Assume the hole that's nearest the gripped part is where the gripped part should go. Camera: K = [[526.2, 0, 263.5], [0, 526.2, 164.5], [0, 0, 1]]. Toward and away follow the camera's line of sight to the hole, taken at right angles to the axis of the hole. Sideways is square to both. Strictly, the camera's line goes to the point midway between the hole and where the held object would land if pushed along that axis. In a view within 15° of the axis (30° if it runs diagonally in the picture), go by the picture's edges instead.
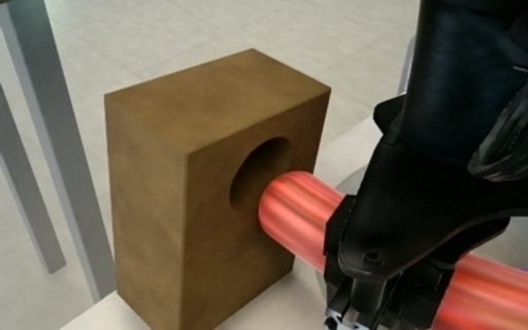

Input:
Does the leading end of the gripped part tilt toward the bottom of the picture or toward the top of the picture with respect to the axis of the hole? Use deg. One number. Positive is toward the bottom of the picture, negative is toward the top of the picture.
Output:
+10
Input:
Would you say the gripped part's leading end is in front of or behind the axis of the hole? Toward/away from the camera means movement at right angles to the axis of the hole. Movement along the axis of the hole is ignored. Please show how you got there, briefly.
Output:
Leading end at (264, 196), hole at (261, 175)
Gap along the axis ≈ 0.8 mm
Pushed straight in, it lands at (263, 195)
Its miss has a component of 11.9 px away from the viewer
Scale that way ≈ 1.39 px/mm
Offset = 11.9 / 1.39 = 8.6 mm
=> behind
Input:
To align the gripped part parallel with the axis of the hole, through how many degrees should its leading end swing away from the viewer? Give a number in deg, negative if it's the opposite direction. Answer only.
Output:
+9
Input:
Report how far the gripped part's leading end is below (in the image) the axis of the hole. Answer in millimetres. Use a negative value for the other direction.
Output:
+5.4
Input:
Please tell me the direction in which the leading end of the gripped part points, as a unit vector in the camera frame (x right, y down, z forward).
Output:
[-0.86, -0.37, 0.36]
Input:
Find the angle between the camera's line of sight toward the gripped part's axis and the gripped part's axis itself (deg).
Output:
70°
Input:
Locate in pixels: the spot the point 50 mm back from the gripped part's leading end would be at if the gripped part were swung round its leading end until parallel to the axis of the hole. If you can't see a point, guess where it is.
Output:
(380, 277)
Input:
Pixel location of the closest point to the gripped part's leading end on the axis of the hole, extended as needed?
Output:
(263, 176)
